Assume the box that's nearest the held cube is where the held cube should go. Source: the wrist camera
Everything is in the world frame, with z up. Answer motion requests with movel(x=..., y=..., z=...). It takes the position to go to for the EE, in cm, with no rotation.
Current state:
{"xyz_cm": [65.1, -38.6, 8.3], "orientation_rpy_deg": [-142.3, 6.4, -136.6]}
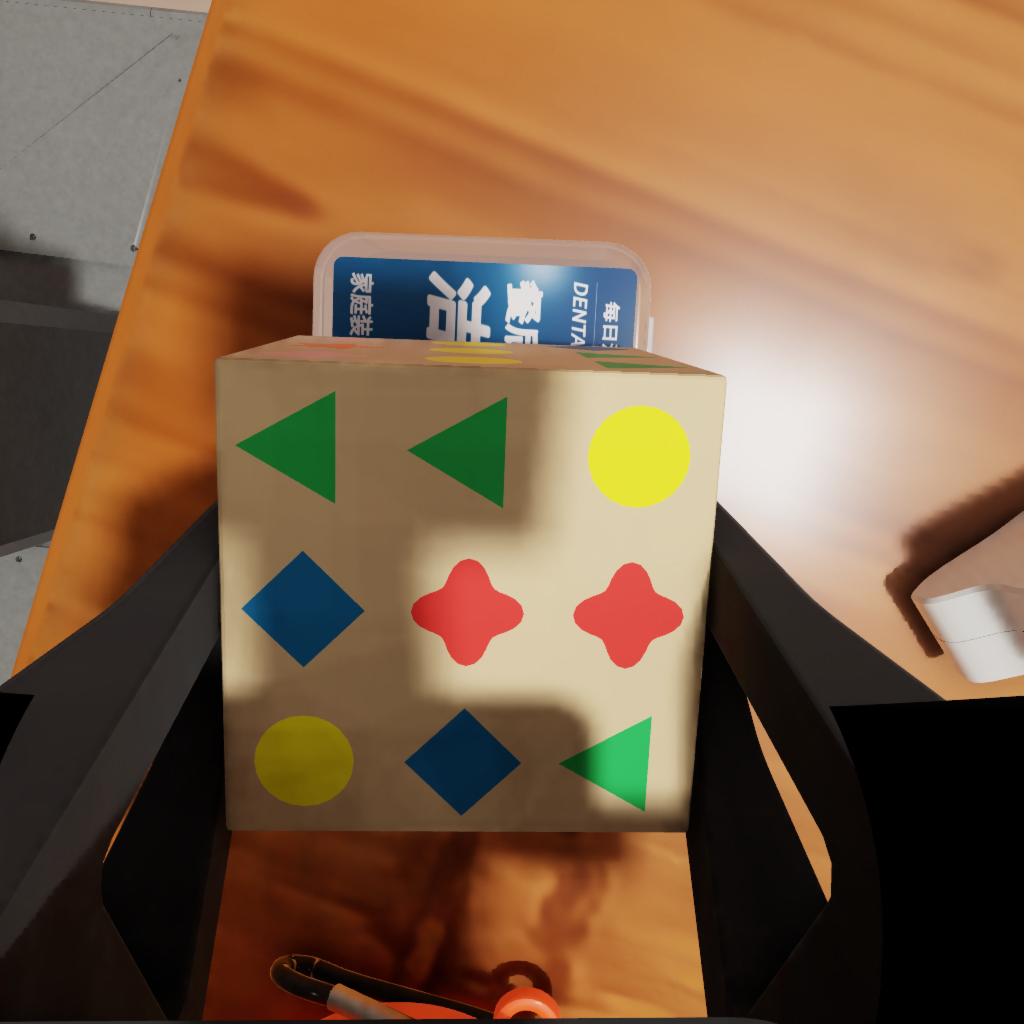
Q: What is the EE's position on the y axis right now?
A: -38.6

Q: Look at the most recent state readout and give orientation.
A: [-142.3, 6.4, -136.6]

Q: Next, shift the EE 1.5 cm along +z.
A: movel(x=65.1, y=-38.6, z=9.8)
